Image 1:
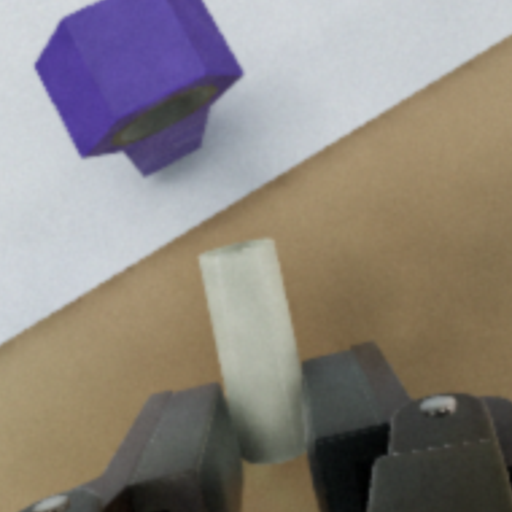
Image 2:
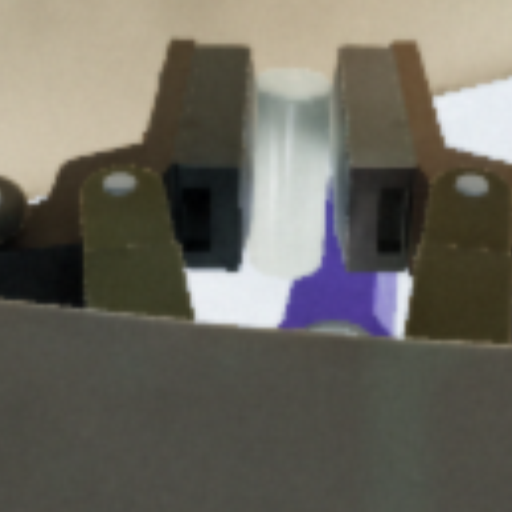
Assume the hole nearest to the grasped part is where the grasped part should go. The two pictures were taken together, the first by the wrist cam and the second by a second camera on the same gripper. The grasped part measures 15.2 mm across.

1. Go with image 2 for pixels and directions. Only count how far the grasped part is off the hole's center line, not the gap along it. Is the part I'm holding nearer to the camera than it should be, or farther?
It's nearer than it should be.

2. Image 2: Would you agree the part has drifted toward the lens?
Yes

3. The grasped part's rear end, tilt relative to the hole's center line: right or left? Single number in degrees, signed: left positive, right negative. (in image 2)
-18

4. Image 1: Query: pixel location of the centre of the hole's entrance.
(165,115)

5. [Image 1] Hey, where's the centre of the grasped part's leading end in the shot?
(235,247)

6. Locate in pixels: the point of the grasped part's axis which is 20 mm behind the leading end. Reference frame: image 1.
(257,349)

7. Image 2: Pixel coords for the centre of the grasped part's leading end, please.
(284,258)

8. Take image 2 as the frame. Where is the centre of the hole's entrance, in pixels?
(320,358)

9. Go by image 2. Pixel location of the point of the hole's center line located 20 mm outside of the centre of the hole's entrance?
(297,291)

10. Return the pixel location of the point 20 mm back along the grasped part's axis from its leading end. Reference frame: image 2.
(288,171)

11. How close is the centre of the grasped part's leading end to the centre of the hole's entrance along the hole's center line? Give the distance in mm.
30.8 mm

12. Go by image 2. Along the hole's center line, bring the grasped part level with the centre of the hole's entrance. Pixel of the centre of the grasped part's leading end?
(320,365)

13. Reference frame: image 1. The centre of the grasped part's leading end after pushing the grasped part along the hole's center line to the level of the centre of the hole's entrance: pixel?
(163,114)
